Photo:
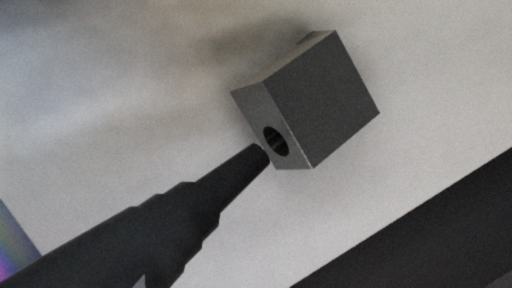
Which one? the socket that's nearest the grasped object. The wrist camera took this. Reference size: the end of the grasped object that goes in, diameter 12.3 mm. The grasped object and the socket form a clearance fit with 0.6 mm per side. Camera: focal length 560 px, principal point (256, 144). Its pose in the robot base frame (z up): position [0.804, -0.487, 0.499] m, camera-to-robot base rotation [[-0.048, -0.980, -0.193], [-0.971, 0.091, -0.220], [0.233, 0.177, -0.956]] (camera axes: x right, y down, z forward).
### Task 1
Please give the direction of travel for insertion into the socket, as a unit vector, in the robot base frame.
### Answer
[0.42, -0.84, -0.33]

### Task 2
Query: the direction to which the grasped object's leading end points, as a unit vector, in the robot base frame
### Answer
[0.44, -0.83, -0.34]

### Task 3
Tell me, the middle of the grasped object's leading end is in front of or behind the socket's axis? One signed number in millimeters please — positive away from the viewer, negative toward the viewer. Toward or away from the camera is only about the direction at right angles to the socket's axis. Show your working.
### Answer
Leading end at (260, 154), socket at (275, 141)
Gap along the axis ≈ 9.1 mm
Pushed straight in, it lands at (277, 140)
Its miss has a component of 2.2 px toward the viewer
Scale that way ≈ 1.21 px/mm
Offset = 2.2 / 1.21 = 1.8 mm
Final answer: -1.8

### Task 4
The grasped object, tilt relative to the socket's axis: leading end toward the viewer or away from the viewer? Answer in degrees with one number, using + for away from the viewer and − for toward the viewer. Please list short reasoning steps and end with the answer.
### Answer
If it were straight, the grasped object would be seen about 65° from end-on
It's seen about 66° from end-on
Its rear end leans 66 - 65 = 1° away from the viewer, so its leading end points toward the viewer
Final answer: -1

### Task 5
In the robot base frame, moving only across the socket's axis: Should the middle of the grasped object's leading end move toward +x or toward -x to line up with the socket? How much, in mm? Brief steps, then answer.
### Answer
Move toward the bottom of the picture ≈ -0.2 mm, along [-0.80, -0.52, 0.30]
Move away from the viewer ≈ 1.8 mm, along [-0.42, 0.14, -0.90]
x: -0.2 × -0.8 + 1.8 × -0.42 = -0.6 mm
Final answer: -x, 0.6 mm

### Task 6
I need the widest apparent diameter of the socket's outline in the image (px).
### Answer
36 px

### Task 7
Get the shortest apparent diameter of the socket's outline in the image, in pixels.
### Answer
16 px

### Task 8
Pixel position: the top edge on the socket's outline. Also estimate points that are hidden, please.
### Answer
(264, 127)

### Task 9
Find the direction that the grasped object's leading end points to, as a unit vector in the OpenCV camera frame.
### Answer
[0.71, -0.56, 0.42]

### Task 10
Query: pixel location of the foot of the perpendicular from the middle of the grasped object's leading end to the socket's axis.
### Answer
(258, 155)

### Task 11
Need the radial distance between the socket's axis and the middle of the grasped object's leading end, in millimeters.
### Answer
1.8 mm
